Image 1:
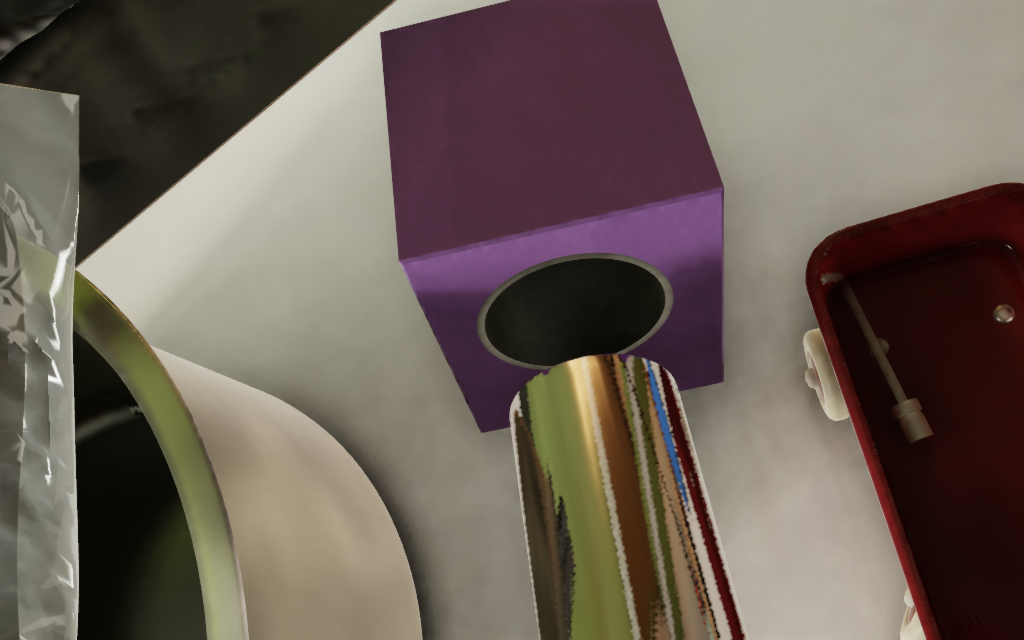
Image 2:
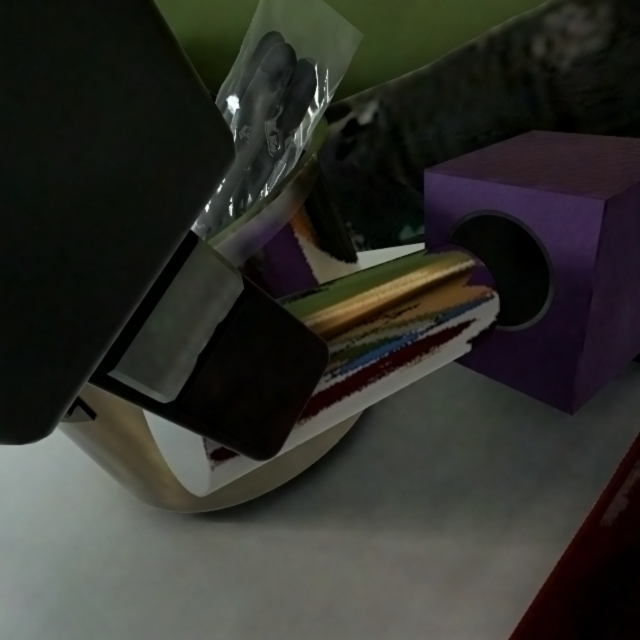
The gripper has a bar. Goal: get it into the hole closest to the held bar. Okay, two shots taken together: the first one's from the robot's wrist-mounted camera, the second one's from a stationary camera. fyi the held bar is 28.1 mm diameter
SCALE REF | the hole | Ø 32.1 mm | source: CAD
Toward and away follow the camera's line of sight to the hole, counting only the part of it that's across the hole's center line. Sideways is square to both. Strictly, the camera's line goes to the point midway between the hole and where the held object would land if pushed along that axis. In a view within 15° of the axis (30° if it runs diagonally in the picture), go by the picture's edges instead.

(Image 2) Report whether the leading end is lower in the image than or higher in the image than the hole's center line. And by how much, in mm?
0.2 mm lower
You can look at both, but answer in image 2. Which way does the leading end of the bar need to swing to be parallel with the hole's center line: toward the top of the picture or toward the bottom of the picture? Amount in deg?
4 deg up
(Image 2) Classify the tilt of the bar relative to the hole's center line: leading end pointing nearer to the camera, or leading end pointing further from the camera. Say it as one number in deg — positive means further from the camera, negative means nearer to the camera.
3
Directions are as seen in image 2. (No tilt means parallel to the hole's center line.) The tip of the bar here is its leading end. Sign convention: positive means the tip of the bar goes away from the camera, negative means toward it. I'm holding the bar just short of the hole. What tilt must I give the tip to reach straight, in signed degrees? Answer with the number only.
-3
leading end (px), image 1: [593, 405]
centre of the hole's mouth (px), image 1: [575, 316]
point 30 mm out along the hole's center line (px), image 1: [608, 470]
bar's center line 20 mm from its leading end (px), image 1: [615, 513]
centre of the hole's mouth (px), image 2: [493, 272]
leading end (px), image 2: [452, 297]
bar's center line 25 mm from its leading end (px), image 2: [383, 327]
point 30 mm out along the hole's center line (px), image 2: [421, 313]
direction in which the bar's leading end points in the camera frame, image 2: [0.77, -0.30, 0.56]
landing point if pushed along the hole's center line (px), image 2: [493, 273]
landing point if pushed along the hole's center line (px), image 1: [575, 317]
